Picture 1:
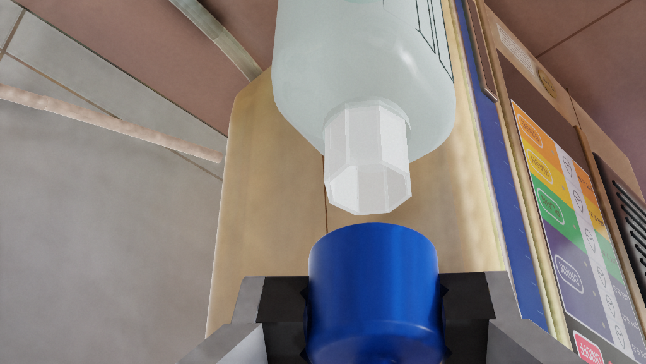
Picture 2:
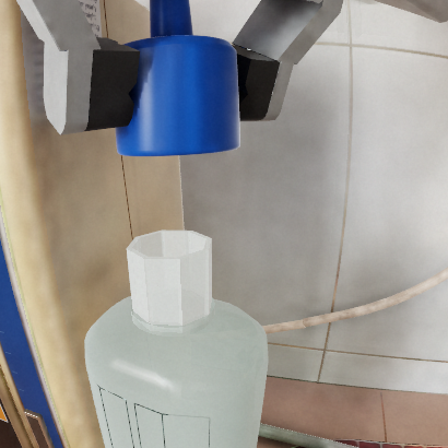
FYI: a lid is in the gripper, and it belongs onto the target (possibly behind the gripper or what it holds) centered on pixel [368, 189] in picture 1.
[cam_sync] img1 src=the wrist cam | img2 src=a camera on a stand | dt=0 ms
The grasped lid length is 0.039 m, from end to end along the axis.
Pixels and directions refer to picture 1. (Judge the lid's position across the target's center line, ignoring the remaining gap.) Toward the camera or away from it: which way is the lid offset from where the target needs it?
Toward
